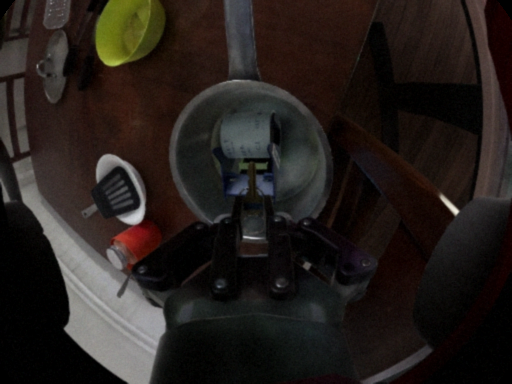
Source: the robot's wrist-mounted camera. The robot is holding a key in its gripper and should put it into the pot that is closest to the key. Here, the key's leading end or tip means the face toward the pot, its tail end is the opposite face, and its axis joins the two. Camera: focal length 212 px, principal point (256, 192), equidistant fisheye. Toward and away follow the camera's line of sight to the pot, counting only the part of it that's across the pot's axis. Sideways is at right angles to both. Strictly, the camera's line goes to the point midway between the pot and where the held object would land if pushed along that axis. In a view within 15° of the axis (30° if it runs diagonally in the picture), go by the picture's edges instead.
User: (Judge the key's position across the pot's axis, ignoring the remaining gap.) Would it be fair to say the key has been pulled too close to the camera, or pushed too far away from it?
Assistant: pushed
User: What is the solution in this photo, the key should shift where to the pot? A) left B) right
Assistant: A
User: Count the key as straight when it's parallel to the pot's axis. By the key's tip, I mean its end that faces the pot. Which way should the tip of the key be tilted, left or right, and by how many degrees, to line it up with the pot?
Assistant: Right, 13 degrees
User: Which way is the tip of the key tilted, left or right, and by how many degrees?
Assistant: Left, 13 degrees
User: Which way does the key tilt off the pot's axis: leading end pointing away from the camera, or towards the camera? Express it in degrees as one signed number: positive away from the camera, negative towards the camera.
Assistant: 11
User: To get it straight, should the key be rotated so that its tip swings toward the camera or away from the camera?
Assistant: Toward the camera
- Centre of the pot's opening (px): (241, 171)
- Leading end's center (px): (252, 210)
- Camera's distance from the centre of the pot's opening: 18.3 cm
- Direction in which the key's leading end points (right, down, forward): [-0.01, -0.43, 0.90]
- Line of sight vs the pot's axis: 29°
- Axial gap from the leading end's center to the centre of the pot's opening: 6.5 mm
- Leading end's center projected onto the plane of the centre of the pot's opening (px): (254, 207)
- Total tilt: 17°
